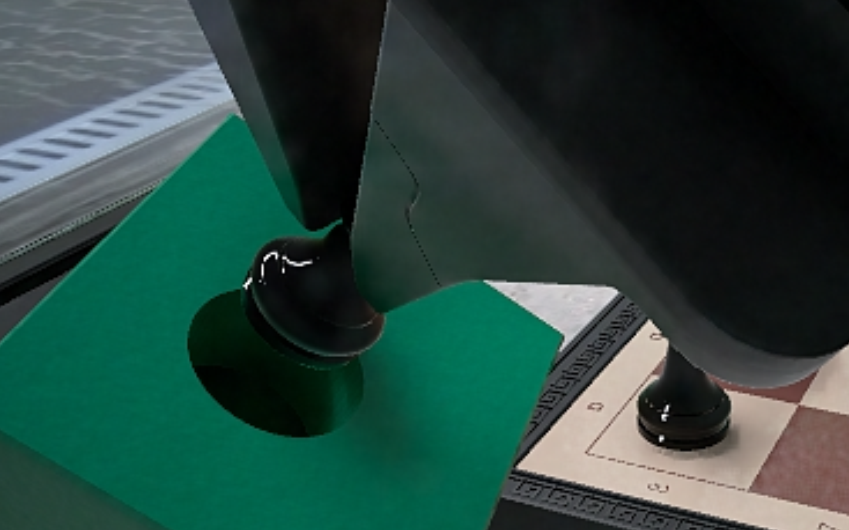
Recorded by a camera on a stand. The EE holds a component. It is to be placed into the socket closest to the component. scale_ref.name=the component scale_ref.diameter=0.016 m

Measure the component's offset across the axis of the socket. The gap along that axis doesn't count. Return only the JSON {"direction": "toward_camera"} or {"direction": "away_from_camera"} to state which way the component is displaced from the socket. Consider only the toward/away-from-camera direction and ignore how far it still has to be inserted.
{"direction": "away_from_camera"}
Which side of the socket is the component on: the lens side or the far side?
the far side
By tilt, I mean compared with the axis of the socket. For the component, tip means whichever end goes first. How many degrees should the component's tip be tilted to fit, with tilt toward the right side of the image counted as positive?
4°
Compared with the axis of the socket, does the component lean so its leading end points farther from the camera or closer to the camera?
Closer
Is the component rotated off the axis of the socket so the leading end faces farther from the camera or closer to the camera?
Closer
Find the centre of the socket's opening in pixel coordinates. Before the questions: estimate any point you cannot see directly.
[279, 360]
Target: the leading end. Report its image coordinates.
[299, 318]
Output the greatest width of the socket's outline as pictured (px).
188 px
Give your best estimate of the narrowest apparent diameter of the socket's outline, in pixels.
134 px
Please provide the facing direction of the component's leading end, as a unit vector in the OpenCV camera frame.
[-0.64, 0.63, 0.45]
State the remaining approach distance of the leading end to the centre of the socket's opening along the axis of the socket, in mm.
2 mm
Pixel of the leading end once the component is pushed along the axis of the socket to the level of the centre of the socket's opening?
[292, 329]
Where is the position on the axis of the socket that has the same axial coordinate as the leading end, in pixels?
[286, 350]
